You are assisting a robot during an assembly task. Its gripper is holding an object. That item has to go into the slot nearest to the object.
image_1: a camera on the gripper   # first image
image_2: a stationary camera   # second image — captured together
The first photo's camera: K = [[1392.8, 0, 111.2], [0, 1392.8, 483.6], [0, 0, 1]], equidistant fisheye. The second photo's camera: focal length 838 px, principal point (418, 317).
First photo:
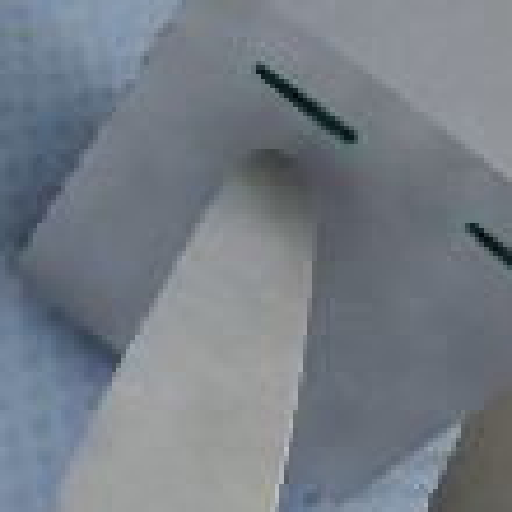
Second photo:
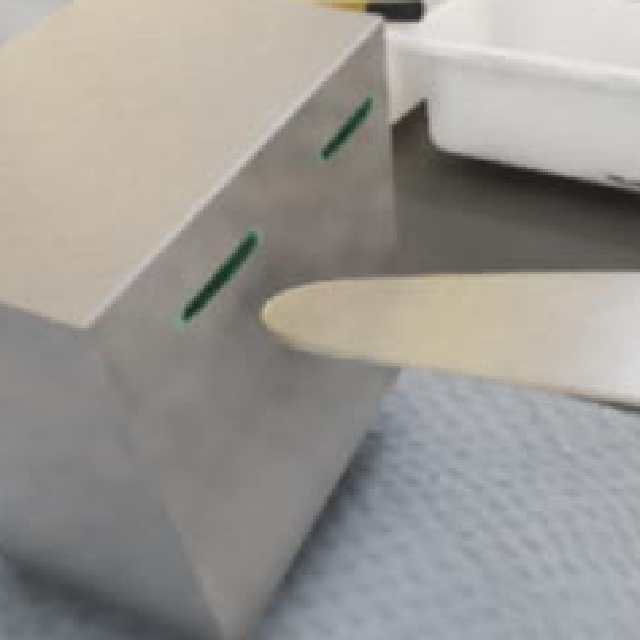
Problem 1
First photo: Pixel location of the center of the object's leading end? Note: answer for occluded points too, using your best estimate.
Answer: (284, 155)
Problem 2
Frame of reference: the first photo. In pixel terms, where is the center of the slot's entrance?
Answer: (305, 104)
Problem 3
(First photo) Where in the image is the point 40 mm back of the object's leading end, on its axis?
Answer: (200, 429)
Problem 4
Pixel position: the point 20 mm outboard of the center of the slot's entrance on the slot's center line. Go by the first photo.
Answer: (229, 226)
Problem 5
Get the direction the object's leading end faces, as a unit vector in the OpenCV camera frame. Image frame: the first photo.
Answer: [0.26, -0.73, 0.63]
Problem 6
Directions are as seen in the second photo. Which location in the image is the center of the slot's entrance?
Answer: (221, 277)
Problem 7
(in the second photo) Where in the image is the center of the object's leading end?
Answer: (261, 311)
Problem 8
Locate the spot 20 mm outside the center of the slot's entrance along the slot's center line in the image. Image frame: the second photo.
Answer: (413, 333)
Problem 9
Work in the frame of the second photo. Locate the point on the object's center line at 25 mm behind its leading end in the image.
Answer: (506, 327)
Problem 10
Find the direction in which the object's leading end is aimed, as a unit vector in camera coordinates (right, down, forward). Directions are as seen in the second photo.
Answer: [-0.95, -0.06, 0.32]
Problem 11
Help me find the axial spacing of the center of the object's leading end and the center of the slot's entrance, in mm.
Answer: 2.6 mm
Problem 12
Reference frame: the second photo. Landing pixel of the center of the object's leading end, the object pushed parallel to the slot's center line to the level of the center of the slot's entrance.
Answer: (239, 305)
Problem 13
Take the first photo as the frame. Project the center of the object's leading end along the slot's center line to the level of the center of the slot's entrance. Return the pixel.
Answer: (293, 141)
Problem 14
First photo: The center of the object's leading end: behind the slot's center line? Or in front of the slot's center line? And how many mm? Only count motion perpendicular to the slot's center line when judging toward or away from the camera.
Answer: Behind, 5.3 mm
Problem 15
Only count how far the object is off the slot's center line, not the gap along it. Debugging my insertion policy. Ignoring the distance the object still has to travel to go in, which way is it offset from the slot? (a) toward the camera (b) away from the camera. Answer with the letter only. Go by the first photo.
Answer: b
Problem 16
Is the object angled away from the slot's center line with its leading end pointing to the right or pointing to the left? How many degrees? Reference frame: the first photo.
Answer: Left, 8°
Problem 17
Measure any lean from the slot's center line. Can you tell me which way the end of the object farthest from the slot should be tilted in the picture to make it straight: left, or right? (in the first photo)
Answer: Left
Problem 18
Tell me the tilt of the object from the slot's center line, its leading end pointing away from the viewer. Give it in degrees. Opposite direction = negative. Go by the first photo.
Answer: 9
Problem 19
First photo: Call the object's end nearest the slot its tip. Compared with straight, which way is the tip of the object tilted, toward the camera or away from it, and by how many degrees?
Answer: Away from the camera, 9°
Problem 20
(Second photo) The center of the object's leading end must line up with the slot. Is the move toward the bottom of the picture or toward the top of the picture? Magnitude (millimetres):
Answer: Up, 2.2 mm
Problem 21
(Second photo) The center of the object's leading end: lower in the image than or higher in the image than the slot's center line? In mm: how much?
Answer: Lower, 2.2 mm
